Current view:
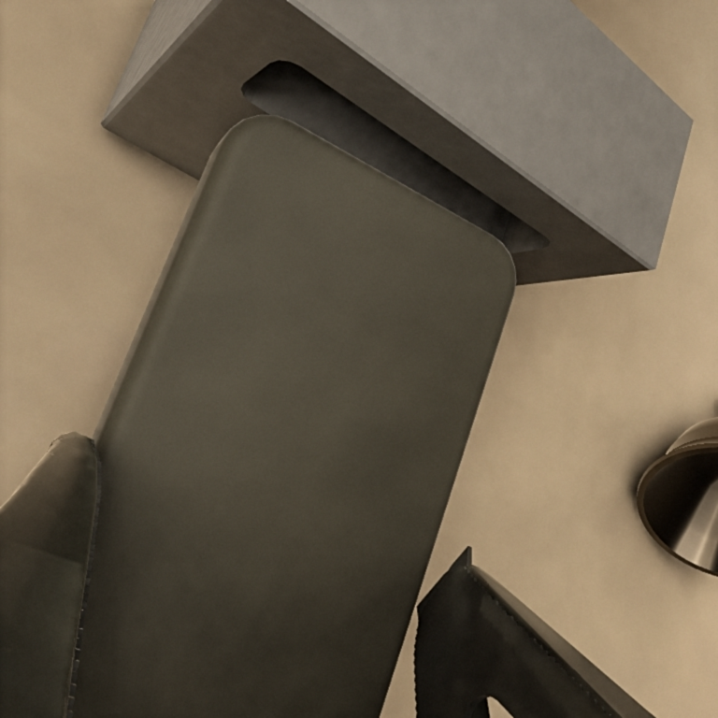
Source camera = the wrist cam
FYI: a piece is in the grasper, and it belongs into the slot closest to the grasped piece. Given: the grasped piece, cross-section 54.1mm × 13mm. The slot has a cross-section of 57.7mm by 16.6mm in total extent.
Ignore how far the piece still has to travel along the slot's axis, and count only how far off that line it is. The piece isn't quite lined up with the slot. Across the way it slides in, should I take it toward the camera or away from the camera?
toward
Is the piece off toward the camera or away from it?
away
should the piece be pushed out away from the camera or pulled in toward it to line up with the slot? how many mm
pulled in toward the camera, 0.7 mm
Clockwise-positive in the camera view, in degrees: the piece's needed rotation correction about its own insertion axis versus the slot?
8°
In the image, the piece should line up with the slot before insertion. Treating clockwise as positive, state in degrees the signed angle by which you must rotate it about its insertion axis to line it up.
+8°
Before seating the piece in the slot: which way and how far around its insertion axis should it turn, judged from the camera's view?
clockwise 8°
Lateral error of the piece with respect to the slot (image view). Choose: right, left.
Left
